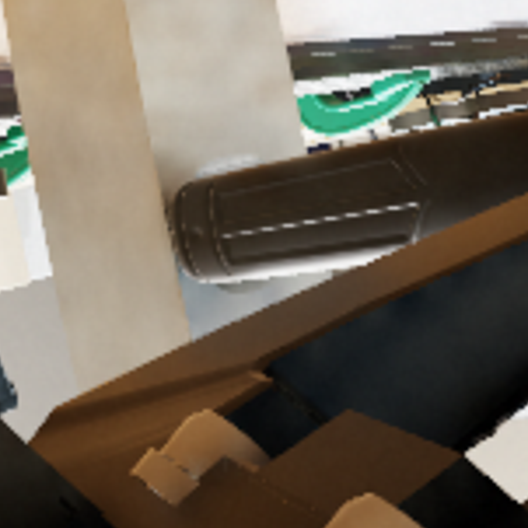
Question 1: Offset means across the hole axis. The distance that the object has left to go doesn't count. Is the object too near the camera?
Yes
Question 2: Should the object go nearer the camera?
No
